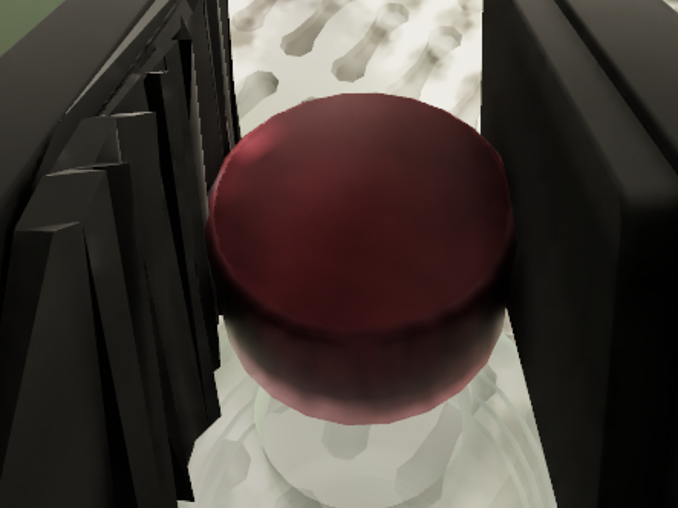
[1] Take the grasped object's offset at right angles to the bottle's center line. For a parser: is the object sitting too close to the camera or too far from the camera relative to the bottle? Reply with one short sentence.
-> It is too far from the camera.
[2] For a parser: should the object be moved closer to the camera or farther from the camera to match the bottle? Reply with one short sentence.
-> It should be moved closer to the camera.
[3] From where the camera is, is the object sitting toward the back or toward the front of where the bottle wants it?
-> back
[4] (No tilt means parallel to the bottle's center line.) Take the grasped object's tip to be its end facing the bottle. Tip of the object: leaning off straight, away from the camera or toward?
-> Toward
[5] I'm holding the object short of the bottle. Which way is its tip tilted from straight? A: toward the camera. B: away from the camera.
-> A
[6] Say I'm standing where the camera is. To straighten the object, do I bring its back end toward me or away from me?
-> Toward
